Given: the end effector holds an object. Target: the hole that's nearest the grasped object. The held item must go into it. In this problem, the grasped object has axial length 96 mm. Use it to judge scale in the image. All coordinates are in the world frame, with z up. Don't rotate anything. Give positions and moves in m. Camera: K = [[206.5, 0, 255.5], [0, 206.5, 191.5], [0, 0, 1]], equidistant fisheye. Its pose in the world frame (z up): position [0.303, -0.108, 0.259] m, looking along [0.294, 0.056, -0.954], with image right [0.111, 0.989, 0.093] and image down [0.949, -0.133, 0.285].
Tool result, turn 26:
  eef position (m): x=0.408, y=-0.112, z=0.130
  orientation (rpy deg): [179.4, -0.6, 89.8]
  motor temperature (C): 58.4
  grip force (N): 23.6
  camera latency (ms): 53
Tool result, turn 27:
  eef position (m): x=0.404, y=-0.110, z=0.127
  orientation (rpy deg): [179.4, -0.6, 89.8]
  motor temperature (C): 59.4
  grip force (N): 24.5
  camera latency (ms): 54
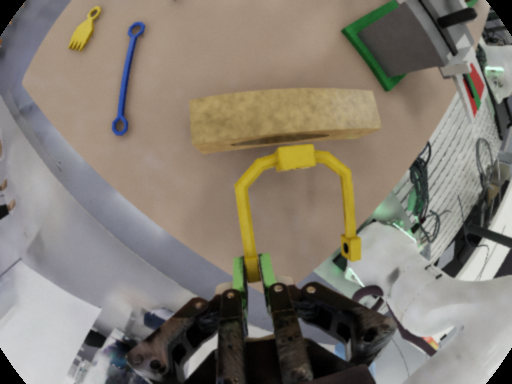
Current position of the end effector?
x=0.404, y=-0.110, z=0.127
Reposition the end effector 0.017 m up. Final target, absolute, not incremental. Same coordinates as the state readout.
x=0.404, y=-0.110, z=0.144
